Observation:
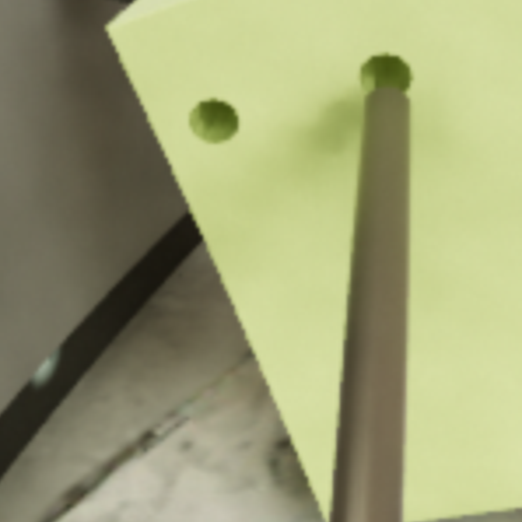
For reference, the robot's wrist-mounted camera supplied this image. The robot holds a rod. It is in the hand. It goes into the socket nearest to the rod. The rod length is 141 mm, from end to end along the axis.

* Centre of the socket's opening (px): (385, 76)
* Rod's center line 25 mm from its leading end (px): (381, 230)
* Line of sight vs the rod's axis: 31°
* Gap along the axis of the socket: 5.4 mm
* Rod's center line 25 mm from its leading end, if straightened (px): (384, 184)
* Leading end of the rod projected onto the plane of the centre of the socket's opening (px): (387, 92)
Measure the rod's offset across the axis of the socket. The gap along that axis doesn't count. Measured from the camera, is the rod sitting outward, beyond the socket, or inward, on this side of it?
Outward
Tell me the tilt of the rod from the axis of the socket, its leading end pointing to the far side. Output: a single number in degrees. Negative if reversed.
-12
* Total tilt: 12°
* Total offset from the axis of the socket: 2.1 mm
